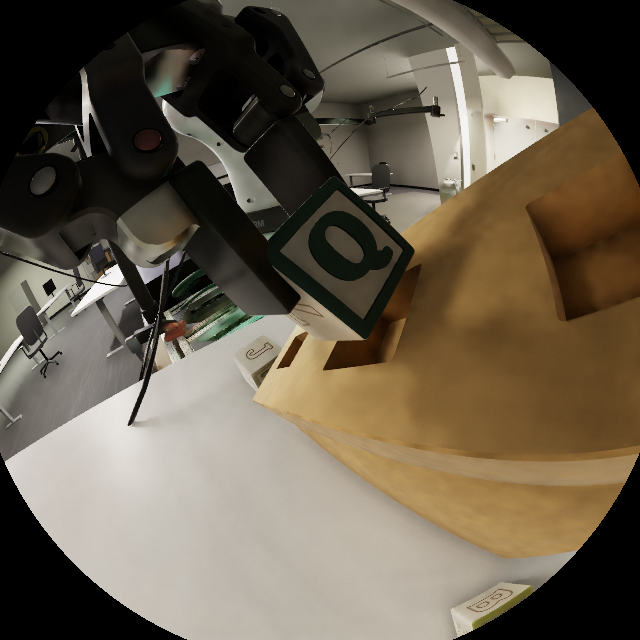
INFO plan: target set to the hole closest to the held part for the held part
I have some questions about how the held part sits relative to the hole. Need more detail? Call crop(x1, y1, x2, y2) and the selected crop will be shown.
crop(250, 190, 500, 440)
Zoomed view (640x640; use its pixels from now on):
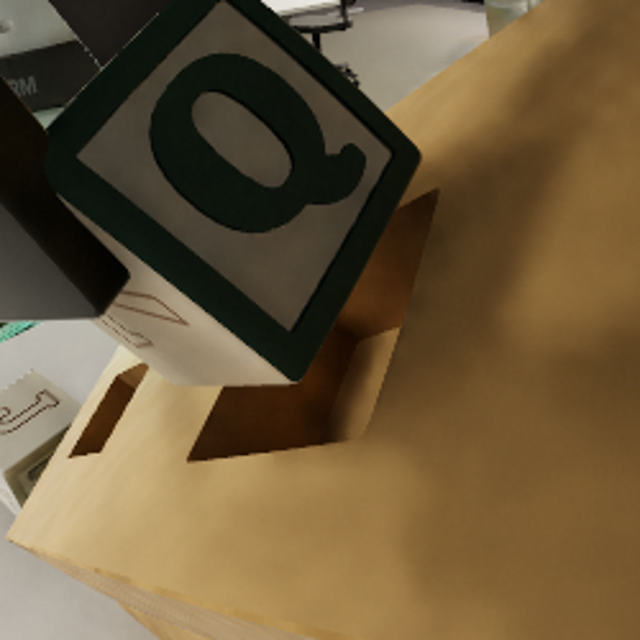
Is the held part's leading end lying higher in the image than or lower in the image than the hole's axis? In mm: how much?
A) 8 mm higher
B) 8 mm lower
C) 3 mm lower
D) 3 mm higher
D
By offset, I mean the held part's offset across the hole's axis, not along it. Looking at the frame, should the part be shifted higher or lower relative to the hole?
Lower
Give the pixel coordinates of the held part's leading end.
(293, 282)
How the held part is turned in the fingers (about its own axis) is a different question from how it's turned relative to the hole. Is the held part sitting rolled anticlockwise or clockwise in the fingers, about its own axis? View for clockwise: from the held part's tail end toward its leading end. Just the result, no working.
clockwise
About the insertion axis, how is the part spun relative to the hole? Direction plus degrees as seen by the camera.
CW 11°
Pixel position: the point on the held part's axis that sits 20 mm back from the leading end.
(160, 168)
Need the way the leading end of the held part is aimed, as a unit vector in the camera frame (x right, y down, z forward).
[0.77, 0.60, 0.23]
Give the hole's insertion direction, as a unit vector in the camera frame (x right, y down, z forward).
[0.78, 0.58, 0.24]
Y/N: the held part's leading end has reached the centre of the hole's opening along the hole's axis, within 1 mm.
no
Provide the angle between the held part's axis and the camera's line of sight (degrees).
71
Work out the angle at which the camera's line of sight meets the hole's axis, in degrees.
66
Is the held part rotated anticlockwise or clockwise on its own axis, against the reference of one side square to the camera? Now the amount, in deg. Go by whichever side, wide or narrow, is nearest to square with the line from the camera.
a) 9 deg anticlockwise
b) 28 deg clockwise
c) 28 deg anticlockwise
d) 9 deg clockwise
c
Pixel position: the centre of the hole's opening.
(308, 332)
